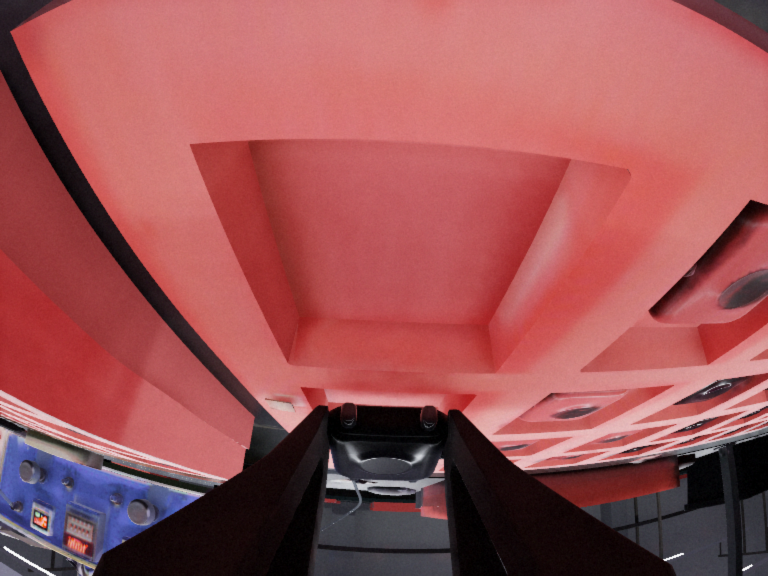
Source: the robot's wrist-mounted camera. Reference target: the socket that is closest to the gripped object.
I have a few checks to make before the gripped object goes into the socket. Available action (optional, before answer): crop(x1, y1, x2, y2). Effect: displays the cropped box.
crop(170, 160, 580, 570)
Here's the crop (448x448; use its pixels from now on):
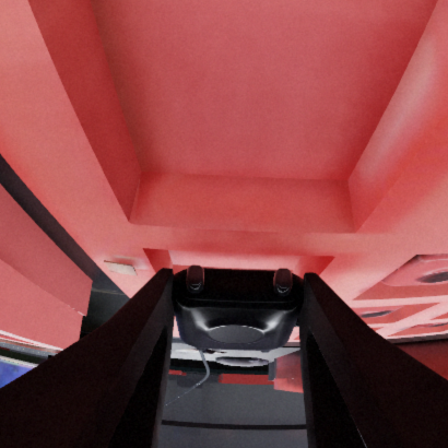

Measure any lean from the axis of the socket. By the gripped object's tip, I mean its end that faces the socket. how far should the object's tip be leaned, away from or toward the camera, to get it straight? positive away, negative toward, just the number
-15°

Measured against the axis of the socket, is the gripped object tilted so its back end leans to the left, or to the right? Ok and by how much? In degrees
Right, 1°

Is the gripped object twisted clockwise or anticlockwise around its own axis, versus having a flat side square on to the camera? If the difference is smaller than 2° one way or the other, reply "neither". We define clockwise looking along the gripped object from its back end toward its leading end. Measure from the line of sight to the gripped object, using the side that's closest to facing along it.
neither

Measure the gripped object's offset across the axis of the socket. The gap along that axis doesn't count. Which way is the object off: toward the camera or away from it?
Toward the camera, 6.4 mm.

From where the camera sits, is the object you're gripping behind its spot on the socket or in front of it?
In front
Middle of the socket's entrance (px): [235, 280]
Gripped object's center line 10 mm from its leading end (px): [235, 333]
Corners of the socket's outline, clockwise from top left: [141, 245], [337, 254], [295, 301], [167, 295]
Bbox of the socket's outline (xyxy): [141, 245, 337, 301]
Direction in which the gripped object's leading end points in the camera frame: [0.03, -0.68, 0.73]
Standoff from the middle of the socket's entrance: 7.8 mm
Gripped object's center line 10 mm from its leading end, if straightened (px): [234, 335]
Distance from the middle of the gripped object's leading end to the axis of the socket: 6.4 mm
